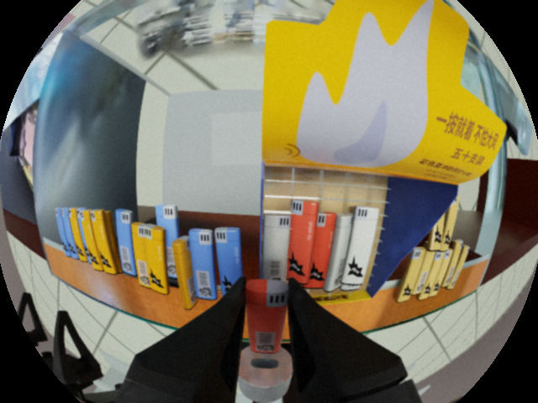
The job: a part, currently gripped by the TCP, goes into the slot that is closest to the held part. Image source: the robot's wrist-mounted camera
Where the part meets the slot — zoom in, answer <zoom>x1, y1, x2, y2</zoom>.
<zoom>200, 240, 350, 390</zoom>
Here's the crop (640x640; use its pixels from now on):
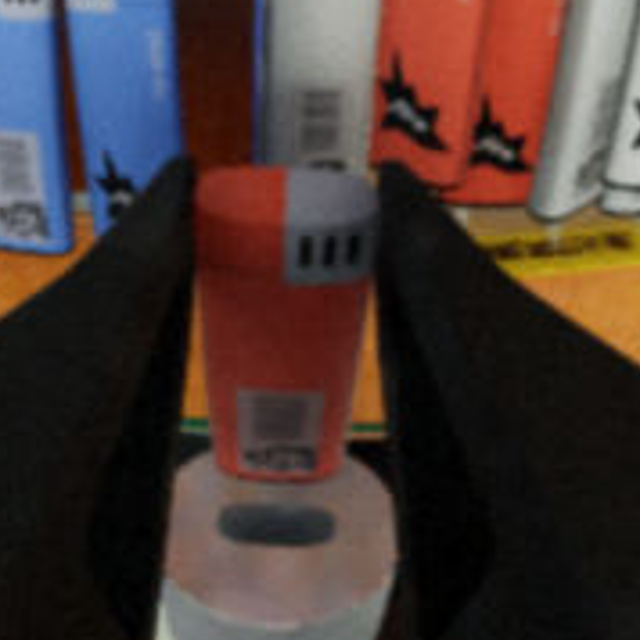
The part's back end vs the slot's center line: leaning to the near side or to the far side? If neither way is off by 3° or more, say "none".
near side
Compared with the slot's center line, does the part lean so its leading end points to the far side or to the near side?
far side
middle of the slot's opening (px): (276, 525)
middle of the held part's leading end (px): (278, 459)
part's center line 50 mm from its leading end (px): (282, 326)
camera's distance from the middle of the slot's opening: 19.9 cm
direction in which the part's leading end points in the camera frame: [-0.03, 0.94, 0.35]
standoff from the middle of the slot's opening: 28.8 mm
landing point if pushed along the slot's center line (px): (275, 528)
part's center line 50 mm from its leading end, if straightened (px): (285, 284)
